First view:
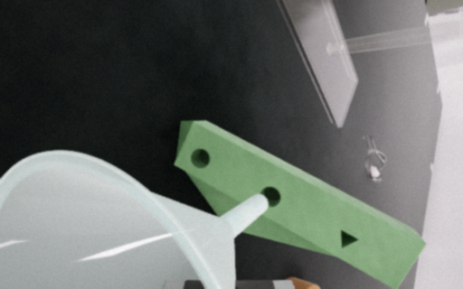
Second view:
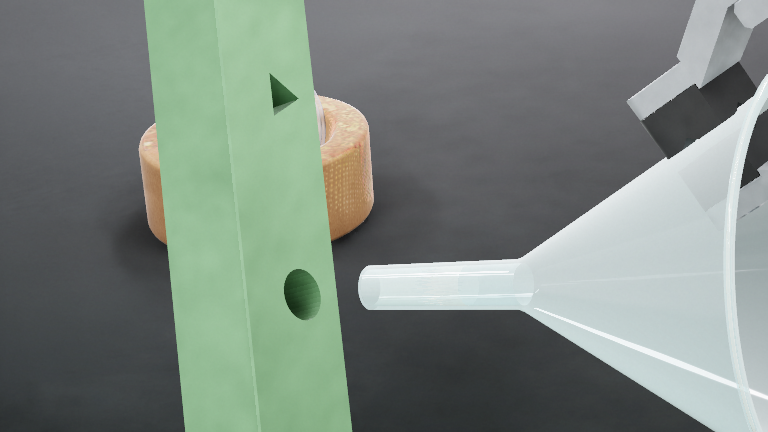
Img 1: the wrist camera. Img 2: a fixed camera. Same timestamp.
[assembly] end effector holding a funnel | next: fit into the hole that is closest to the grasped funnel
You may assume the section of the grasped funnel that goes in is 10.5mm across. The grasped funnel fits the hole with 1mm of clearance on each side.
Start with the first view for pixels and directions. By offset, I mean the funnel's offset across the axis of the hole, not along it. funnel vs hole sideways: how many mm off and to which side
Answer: 2 mm, left
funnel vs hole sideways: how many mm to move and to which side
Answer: 2 mm, right
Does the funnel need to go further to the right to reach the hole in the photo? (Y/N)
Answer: Y
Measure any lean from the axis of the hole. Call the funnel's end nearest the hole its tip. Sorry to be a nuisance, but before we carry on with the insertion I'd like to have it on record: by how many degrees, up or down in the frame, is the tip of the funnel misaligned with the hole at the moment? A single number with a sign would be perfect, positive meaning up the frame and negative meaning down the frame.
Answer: +3°
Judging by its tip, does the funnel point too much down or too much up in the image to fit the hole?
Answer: up
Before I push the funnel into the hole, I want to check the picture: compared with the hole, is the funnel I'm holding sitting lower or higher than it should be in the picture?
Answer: higher
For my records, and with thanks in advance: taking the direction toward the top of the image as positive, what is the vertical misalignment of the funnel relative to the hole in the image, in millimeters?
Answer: +2 mm
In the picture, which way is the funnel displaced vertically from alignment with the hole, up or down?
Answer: Up
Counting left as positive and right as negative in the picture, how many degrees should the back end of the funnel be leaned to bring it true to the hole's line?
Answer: -13°
